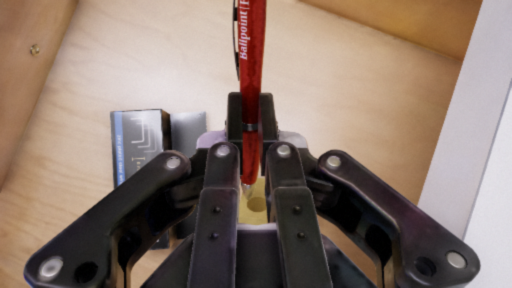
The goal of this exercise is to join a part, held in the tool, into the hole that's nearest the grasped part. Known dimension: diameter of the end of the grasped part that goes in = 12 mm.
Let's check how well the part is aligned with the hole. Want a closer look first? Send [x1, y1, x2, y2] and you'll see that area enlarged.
[190, 130, 300, 240]
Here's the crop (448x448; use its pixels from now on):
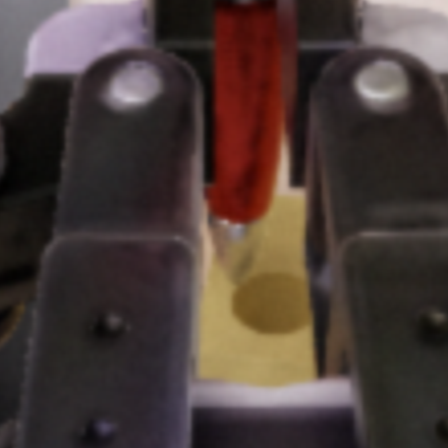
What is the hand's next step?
Swing the part's back end 2 deg away from the camera, pivoting on its leading end. Shift the part 5.7 mm right and 2.7 mm towards the camera. Then push it straight in.
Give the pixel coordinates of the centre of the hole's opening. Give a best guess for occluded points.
(275, 302)
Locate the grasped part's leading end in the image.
(237, 277)
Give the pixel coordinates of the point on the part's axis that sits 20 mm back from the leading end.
(239, 175)
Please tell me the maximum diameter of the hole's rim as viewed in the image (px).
89
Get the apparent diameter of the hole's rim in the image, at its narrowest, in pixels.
62
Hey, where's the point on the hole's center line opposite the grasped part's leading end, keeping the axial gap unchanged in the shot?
(275, 290)
